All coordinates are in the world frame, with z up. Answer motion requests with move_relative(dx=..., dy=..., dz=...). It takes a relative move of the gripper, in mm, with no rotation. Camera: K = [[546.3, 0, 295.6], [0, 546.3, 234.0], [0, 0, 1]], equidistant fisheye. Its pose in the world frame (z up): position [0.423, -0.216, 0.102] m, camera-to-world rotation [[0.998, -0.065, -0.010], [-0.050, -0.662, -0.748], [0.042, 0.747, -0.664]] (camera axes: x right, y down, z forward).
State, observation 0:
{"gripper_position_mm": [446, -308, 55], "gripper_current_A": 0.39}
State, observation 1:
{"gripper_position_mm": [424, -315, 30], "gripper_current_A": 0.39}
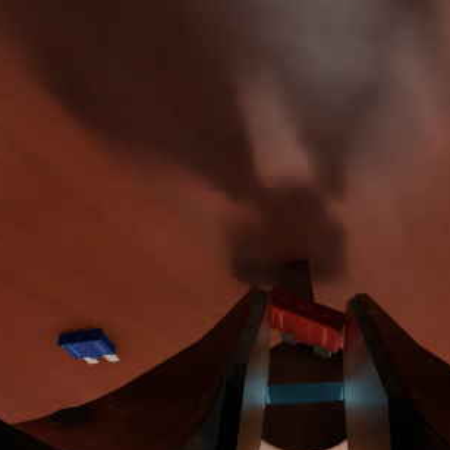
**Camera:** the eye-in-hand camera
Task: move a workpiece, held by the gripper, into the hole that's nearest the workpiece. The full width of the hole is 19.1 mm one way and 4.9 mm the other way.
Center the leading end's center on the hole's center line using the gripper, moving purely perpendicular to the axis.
move_relative(dx=-1, dy=0, dz=13)
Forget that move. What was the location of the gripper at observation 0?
[446, -308, 55]
